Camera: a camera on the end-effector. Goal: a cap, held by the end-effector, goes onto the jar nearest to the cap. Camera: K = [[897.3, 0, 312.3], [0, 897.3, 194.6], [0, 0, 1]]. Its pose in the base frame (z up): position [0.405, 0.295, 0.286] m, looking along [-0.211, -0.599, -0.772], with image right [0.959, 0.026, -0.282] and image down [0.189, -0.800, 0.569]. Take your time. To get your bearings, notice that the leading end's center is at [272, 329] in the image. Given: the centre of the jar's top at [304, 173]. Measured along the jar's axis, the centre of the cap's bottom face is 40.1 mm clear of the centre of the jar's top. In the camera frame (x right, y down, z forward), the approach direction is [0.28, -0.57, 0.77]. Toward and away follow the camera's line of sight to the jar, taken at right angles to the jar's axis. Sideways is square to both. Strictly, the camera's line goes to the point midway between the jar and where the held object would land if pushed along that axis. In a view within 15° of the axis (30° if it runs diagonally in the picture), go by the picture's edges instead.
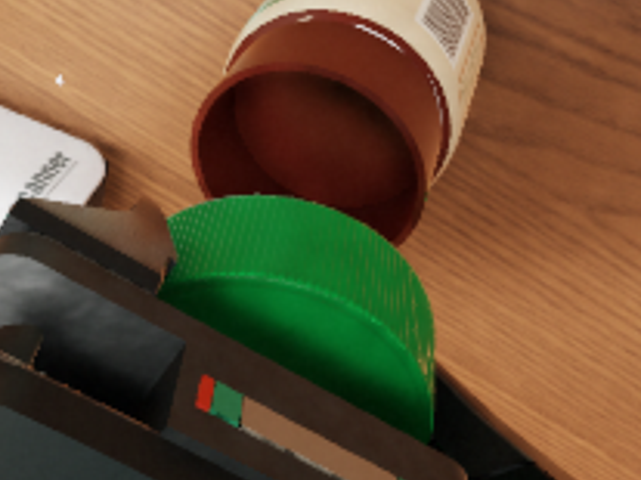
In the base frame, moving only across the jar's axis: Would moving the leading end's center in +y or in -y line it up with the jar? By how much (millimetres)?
12 mm +y
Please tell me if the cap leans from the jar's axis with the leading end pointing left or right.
left
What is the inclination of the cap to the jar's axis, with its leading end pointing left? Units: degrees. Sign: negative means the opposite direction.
9
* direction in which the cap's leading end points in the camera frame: [0.10, -0.54, 0.84]
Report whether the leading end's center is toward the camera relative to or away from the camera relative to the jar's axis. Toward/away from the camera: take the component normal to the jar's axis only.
away
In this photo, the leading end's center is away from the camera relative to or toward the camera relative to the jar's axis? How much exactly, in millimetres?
9 mm away
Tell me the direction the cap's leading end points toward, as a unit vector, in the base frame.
[-0.18, -0.07, -0.98]
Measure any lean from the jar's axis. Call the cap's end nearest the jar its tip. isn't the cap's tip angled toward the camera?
no
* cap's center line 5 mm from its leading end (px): [269, 345]
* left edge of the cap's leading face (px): [119, 272]
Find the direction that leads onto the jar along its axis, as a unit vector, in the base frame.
[0.00, 0.00, -1.00]
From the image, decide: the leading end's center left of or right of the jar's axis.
right
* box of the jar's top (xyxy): [190, 63, 426, 268]
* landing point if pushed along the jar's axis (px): [324, 216]
